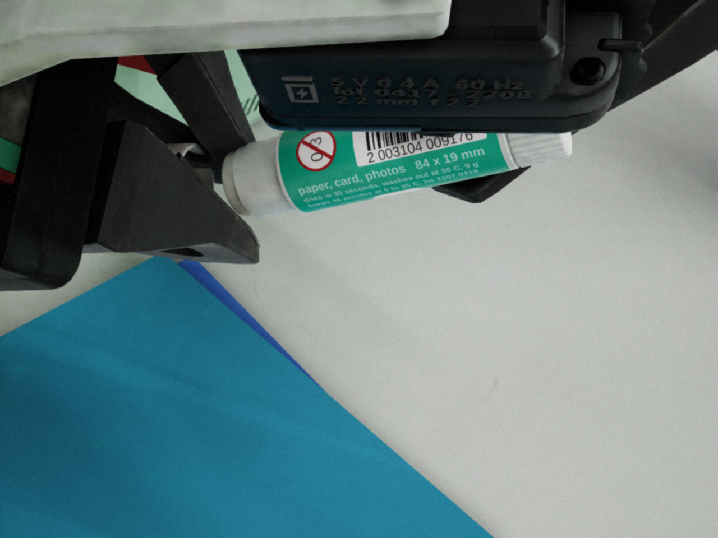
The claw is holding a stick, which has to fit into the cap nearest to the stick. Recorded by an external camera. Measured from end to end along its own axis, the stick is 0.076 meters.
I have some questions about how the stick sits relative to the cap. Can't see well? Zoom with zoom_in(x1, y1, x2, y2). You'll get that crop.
zoom_in(140, 0, 560, 420)
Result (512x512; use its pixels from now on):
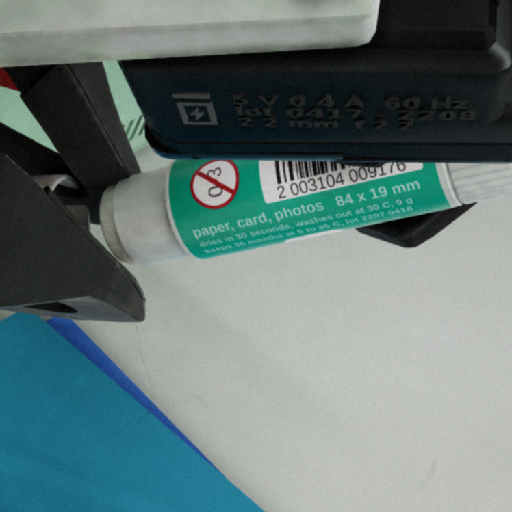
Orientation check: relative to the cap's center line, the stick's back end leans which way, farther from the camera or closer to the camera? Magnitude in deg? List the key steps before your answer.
If it were straight, the stick would be seen about 66° from end-on
It's seen about 61° from end-on
Its back end leans 66 - 61 = 5° closer to the camera, so its leading end points farther from the camera
Answer: Closer, 5 degrees
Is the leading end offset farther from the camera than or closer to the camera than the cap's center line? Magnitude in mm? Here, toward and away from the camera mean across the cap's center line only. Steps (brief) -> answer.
Leading end at [119, 225], cap at [68, 226]
Gap along the axis ≈ 10.0 mm
Pushed straight in, it lands at [72, 225]
Its miss has a component of 3.9 px farther from the camera
Scale that way ≈ 2.34 px/mm
Offset = 3.9 / 2.34 = 1.7 mm
Answer: Farther, 1.7 mm
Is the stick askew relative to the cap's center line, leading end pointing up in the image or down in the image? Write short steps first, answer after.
Leading end at [119, 225]
50 mm back along its center line: [366, 168]
If it were straight, that would be at [378, 224]
The difference has a component of 55.7 px up in the image
At about 5.71 px/mm, that's 55.7 / 5.71 = 9.8 mm
Its back end leans asin(9.8 / 50) = 11° that way, so its leading end points down in the image
Answer: Down
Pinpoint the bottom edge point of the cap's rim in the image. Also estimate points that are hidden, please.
[69, 272]
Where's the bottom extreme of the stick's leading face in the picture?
[127, 265]
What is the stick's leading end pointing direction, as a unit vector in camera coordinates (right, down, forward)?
[-0.91, 0.16, 0.38]
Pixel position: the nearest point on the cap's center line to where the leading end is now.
[116, 226]
